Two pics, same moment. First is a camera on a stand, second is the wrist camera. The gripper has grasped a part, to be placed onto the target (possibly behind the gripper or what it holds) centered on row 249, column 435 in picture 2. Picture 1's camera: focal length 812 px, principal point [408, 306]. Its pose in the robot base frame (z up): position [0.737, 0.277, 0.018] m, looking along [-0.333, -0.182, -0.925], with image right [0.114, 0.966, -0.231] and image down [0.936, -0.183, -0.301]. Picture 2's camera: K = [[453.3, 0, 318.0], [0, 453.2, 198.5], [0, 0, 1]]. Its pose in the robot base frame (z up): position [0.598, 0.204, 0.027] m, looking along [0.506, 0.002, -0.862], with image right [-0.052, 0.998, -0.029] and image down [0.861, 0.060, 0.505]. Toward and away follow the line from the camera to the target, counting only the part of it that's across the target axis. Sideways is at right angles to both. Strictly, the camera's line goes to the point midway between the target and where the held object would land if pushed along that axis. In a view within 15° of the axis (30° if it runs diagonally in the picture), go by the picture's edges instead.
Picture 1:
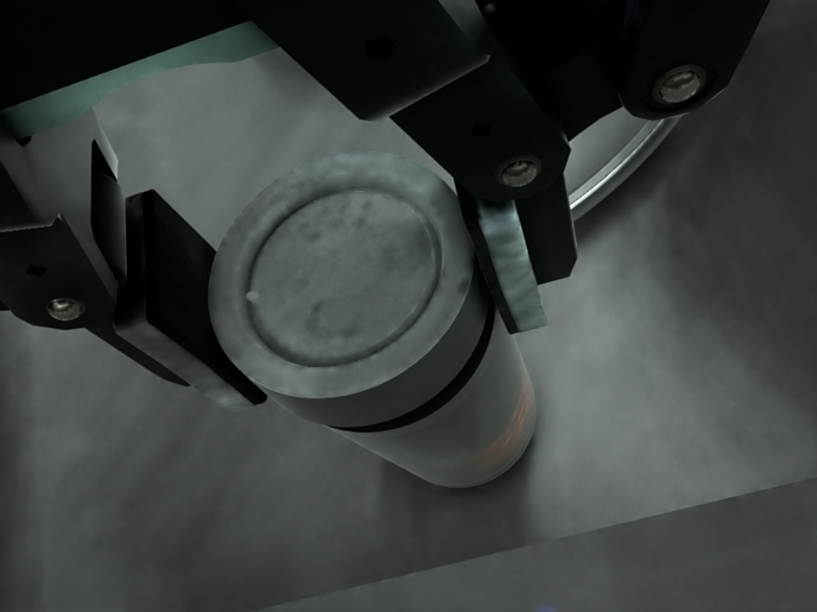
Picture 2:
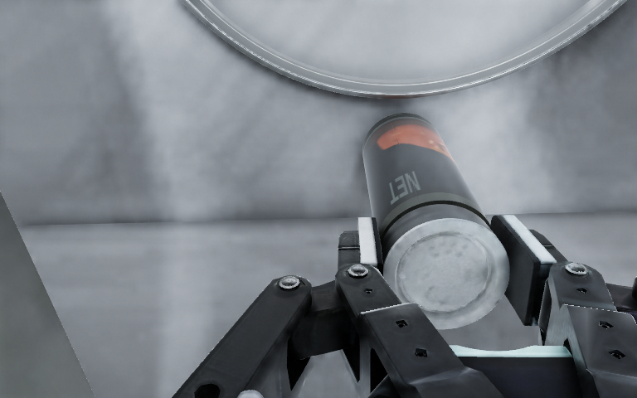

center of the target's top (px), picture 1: [371, 309]
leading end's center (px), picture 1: [361, 304]
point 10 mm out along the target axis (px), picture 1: [353, 289]
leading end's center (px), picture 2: [436, 258]
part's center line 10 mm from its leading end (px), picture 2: [443, 273]
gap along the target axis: 4.6 mm
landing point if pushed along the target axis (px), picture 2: [434, 250]
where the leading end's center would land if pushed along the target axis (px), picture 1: [369, 312]
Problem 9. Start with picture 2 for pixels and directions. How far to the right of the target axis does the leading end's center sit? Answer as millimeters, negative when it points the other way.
-0.6
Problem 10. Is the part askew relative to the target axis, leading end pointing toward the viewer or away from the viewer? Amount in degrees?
away, 9°
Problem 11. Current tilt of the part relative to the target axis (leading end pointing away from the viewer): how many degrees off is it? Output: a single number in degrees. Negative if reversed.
9
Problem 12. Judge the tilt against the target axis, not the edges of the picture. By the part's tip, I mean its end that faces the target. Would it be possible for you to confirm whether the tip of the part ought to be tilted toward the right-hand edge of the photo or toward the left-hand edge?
It ought to be tilted toward the right-hand edge.
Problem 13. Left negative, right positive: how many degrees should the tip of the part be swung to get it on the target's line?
3°
